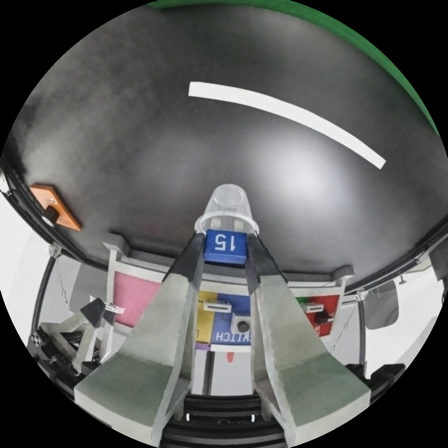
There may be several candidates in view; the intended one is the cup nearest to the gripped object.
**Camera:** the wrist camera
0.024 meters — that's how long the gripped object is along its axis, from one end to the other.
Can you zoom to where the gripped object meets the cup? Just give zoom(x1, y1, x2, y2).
zoom(110, 90, 330, 310)
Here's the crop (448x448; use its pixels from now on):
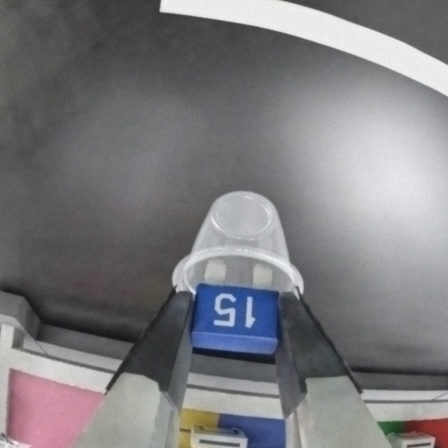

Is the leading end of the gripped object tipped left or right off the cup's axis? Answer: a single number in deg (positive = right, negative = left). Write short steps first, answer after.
Leading end at [240, 261]
20 mm back along its center line: [234, 330]
If it were straight, that would be at [234, 330]
The difference has a component of 0.7 px right
At about 4.35 px/mm, that's 0.7 / 4.35 = 0.2 mm
Its rear end leans asin(0.2 / 20) = 1° that way, so its leading end points left
So: -1

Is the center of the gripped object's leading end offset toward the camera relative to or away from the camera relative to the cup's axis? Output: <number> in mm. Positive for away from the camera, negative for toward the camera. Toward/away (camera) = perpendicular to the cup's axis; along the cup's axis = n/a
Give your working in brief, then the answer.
Leading end at [240, 261], cup at [237, 291]
Gap along the axis ≈ 5.2 mm
Pushed straight in, it lands at [241, 246]
Its miss has a component of 45.2 px toward the camera
Scale that way ≈ 1.93 px/mm
Offset = 45.2 / 1.93 = 23.4 mm
So: -23.4

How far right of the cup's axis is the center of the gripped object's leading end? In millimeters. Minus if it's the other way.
0.1

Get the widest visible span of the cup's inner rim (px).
113 px

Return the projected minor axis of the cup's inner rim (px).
61 px

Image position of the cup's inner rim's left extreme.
[181, 286]

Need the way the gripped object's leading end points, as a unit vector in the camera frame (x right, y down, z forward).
[0.08, -0.81, 0.58]

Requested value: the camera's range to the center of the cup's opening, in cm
10.8 cm

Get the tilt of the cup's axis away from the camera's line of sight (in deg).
58 deg

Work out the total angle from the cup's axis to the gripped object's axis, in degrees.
0 deg
